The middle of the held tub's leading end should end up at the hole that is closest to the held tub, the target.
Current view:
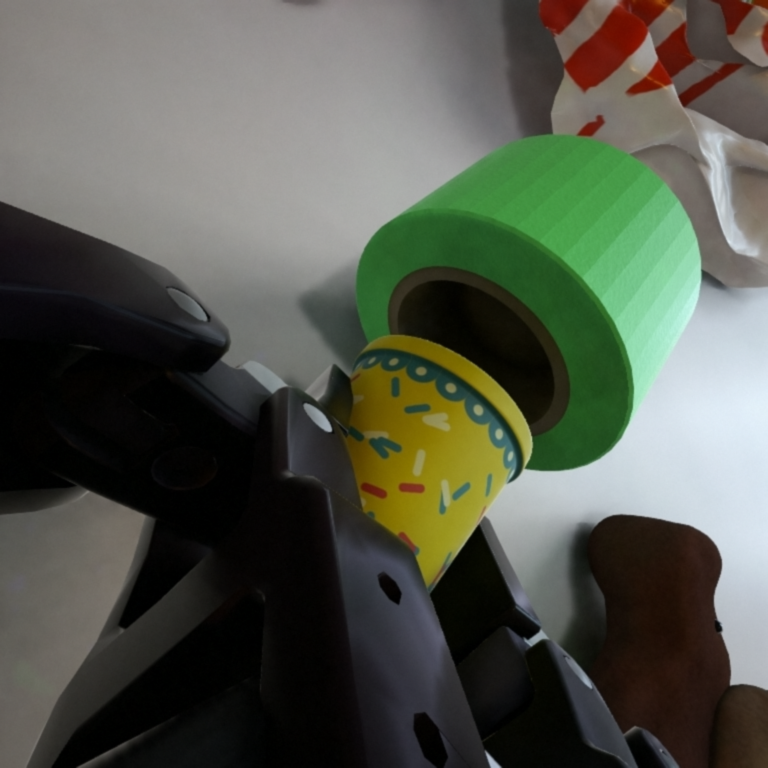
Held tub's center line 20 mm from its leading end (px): [395, 471]
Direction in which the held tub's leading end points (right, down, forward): [0.57, -0.68, 0.46]
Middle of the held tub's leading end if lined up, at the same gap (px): [427, 402]
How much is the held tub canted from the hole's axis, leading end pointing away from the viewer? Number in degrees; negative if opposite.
-1
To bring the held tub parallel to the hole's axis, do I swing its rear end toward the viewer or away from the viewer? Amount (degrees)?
1 degree toward
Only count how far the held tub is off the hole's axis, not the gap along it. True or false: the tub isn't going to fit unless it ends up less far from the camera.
False
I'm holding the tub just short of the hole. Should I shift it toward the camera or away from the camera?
I should shift it away from the camera.
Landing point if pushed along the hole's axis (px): [480, 364]
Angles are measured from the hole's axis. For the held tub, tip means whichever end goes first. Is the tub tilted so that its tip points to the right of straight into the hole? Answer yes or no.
no
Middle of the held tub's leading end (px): [440, 408]
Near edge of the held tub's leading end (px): [482, 366]
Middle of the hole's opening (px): [467, 360]
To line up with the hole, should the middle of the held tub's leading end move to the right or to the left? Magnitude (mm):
3.3 mm left
